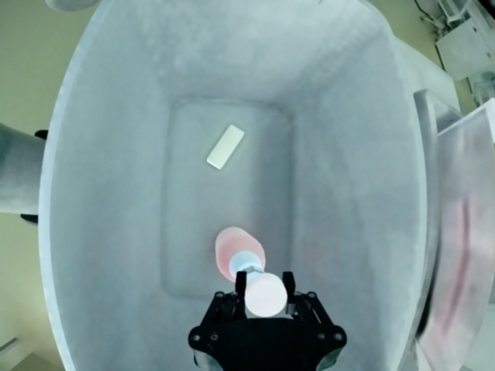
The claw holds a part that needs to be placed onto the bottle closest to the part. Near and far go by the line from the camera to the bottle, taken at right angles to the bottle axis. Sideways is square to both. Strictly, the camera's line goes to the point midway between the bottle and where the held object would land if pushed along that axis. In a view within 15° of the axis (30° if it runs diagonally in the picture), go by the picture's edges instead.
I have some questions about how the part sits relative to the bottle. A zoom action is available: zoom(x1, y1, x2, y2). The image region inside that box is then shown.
zoom(210, 230, 310, 330)
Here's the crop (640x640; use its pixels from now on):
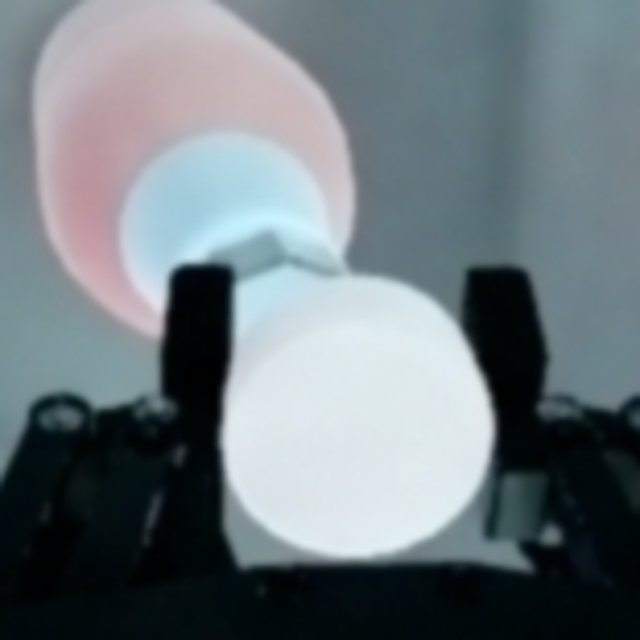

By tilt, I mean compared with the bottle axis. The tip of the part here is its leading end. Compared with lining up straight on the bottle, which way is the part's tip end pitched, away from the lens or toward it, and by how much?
Away from the lens, 6°

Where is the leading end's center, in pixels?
[351, 391]

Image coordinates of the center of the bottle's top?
[284, 340]

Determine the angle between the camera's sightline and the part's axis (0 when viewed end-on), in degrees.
21

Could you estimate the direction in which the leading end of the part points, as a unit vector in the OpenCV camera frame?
[0.02, 0.11, 0.99]

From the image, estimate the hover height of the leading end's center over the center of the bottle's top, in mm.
22.2

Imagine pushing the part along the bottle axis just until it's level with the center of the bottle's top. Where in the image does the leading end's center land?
[313, 333]

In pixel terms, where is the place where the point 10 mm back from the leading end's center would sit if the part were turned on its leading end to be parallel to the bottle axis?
[371, 422]
